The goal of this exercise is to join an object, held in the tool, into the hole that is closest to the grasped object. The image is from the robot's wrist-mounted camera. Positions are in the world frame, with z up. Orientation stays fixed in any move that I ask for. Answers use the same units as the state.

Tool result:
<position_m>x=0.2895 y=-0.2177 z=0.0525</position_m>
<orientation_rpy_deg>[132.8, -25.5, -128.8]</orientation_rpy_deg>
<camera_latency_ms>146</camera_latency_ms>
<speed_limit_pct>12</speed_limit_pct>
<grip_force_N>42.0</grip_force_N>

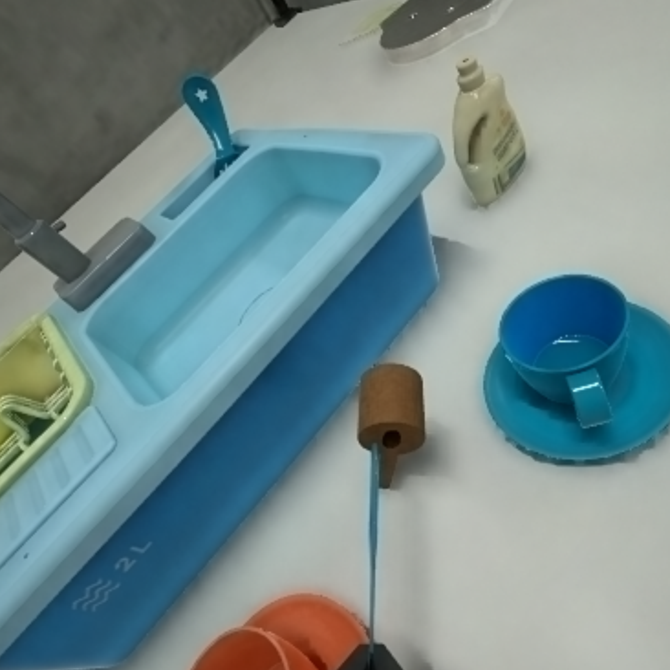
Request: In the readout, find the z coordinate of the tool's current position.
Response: 0.0525 m
